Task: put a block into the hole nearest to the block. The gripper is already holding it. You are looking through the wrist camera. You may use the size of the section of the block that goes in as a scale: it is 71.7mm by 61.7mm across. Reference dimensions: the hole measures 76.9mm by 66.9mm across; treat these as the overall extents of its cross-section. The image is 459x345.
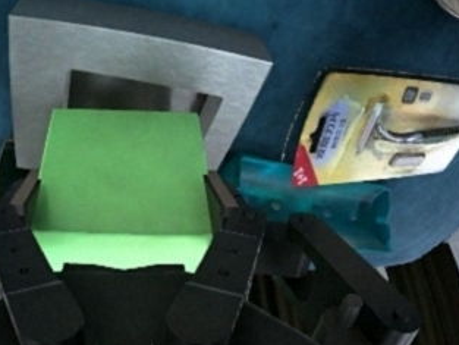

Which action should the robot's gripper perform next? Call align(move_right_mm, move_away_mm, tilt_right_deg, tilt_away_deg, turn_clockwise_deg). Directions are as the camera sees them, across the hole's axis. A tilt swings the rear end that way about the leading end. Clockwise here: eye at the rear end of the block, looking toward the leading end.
align(4.8, -10.4, 0, -2, 9)

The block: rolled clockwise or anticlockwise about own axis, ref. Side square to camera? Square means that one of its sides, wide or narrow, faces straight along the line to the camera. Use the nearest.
Anticlockwise

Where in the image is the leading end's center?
(124, 149)

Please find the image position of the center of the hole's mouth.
(133, 132)

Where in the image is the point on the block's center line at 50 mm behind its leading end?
(118, 233)

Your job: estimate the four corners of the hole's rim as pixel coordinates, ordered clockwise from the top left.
(65, 68), (224, 95), (185, 179), (59, 161)

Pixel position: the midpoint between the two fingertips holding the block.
(123, 190)

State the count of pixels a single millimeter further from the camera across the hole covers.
1.3

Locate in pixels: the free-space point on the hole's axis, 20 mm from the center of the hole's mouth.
(132, 161)

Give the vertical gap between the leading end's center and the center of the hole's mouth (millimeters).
3.5 mm

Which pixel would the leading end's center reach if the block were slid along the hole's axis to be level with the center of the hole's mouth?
(124, 145)

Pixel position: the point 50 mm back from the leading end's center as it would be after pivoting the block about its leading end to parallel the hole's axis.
(118, 231)
